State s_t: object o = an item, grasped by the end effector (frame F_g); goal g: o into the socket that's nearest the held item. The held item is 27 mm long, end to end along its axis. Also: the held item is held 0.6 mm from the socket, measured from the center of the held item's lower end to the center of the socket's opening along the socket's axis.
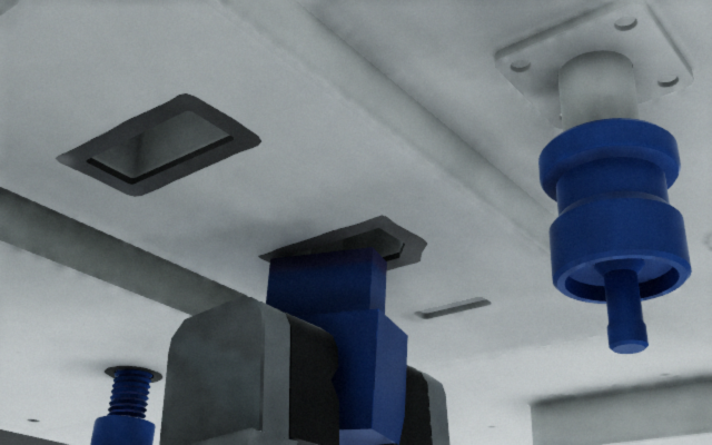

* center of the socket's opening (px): [349, 255]
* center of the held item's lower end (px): [331, 262]
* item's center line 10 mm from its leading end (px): [326, 325]
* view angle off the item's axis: 68 degrees
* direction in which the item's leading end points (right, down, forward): [0.06, -0.90, 0.43]
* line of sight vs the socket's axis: 65 degrees
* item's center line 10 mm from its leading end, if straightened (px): [327, 324]
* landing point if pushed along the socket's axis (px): [331, 259]
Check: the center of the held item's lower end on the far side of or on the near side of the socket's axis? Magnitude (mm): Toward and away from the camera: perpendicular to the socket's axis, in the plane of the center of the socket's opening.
far side, 1.9 mm
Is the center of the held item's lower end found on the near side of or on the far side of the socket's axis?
far side
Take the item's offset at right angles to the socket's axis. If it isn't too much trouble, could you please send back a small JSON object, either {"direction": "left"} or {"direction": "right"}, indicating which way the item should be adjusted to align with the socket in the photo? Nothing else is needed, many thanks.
{"direction": "right"}
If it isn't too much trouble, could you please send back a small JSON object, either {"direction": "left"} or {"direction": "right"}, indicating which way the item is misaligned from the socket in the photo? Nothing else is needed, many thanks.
{"direction": "left"}
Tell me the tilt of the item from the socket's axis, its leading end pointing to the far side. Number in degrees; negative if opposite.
-2
